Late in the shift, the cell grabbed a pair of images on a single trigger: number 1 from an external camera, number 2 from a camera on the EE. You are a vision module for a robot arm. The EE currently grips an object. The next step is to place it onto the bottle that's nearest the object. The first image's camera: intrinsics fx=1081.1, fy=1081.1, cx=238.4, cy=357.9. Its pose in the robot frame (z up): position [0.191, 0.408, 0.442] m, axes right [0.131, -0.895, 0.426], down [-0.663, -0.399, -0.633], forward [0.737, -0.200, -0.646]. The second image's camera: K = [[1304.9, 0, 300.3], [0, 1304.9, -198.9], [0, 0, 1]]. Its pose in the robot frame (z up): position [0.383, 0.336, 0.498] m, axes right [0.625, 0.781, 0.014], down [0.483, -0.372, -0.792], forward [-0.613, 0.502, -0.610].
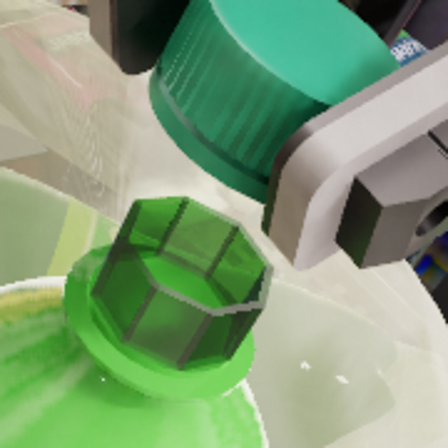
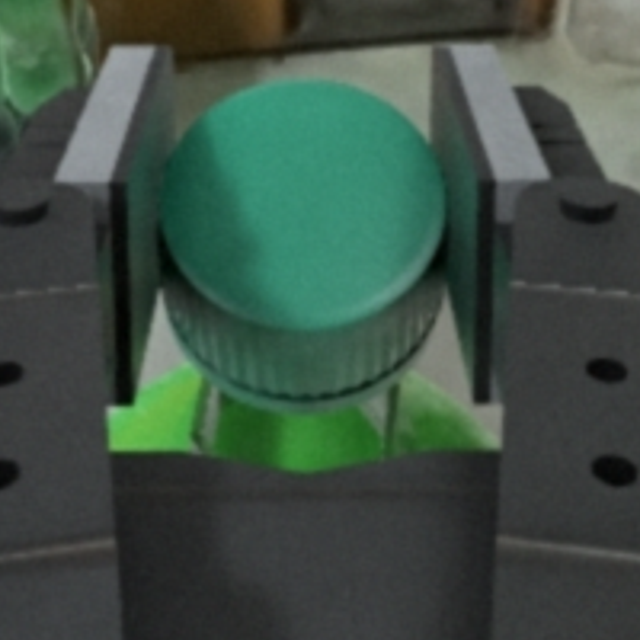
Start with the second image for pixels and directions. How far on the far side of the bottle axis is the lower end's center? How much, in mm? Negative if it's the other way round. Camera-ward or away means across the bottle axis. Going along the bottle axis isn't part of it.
3.0
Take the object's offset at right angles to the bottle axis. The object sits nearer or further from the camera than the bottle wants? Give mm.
Further, 3.0 mm.
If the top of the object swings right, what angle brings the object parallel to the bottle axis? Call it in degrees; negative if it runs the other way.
1
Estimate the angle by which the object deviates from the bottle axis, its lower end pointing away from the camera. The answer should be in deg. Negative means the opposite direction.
2
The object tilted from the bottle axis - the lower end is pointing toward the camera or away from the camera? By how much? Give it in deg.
away, 2°
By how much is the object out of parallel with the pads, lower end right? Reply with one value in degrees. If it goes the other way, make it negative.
0
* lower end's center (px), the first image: (253, 132)
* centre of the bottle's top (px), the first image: (199, 252)
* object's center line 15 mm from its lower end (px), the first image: (309, 42)
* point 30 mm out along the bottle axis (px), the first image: (289, 96)
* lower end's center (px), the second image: (303, 274)
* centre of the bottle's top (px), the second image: (296, 408)
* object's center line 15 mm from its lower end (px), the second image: (302, 197)
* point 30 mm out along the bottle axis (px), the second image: (300, 266)
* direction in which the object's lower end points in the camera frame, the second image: [0.00, 0.77, 0.64]
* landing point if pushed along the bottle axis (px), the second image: (300, 385)
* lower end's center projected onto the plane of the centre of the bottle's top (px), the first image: (184, 254)
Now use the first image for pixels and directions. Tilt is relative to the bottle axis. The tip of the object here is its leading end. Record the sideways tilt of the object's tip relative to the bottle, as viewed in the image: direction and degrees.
Left, 2°
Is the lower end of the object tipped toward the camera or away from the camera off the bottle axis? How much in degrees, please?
toward, 2°
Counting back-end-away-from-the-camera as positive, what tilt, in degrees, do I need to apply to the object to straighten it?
-2 degrees
